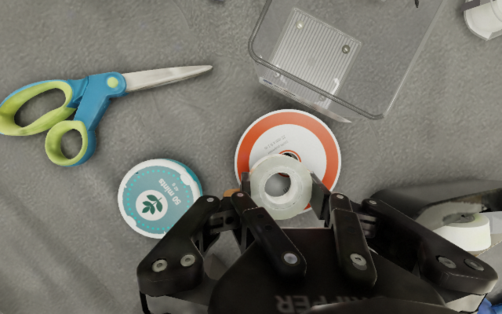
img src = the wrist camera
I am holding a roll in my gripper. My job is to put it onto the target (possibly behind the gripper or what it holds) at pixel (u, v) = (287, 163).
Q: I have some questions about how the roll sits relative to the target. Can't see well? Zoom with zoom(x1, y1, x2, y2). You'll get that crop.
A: zoom(180, 50, 400, 270)
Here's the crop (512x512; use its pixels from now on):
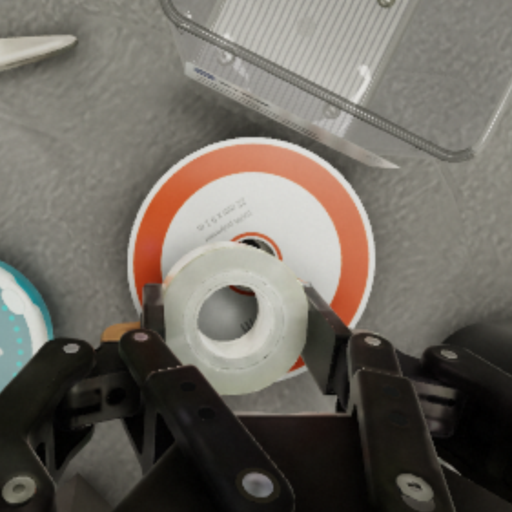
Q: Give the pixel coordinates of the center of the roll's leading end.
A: (229, 306)
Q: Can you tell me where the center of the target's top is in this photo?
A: (251, 264)
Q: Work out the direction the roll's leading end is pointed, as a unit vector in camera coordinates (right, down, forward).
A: [-0.04, -0.11, 0.99]
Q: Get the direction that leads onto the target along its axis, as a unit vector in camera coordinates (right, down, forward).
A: [-0.03, -0.09, 1.00]
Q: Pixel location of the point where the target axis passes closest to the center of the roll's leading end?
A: (254, 266)
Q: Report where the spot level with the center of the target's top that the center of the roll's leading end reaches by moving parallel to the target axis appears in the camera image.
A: (227, 304)
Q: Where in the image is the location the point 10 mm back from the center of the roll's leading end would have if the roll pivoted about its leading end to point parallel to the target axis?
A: (234, 312)
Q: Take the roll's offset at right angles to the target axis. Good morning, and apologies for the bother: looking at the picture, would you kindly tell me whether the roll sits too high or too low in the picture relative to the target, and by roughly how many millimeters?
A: Too low, by 16.0 mm
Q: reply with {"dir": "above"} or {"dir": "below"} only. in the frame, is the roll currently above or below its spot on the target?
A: {"dir": "below"}
